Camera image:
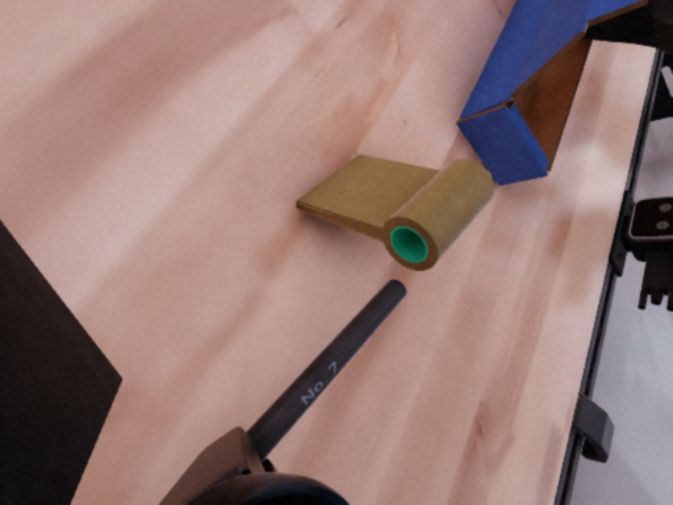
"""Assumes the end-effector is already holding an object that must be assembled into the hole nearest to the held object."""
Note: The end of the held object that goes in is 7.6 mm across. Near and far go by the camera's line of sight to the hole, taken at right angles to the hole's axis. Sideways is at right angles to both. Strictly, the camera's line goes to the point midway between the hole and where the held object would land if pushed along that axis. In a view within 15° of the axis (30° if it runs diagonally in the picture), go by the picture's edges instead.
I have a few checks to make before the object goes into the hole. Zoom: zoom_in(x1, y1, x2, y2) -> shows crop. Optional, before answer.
zoom_in(300, 210, 450, 360)
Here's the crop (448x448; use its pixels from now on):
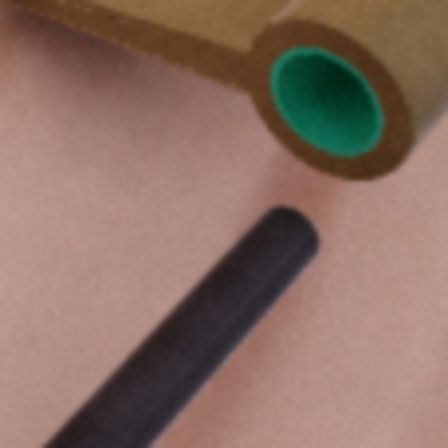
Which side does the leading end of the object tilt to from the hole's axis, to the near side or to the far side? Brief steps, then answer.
If it were straight, the object would be seen about 52° from end-on
It's seen about 57° from end-on
Its rear end leans 57 - 52 = 5° to the far side, so its leading end points to the near side
Answer: near side
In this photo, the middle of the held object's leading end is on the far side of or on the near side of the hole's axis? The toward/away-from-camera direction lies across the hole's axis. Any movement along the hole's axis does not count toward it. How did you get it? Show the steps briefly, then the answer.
Leading end at (301, 222), hole at (325, 102)
Gap along the axis ≈ 8.1 mm
Pushed straight in, it lands at (341, 177)
Its miss has a component of 45.0 px to the far side
Scale that way ≈ 6.19 px/mm
Offset = 45.0 / 6.19 = 7.3 mm
Answer: far side
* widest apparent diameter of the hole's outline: 115 px
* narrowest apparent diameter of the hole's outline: 77 px
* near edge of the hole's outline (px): (352, 72)
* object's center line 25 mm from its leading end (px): (154, 384)
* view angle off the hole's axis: 48°
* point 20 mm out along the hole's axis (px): (217, 215)
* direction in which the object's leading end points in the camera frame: [0.63, -0.59, 0.50]
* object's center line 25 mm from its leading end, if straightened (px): (160, 378)
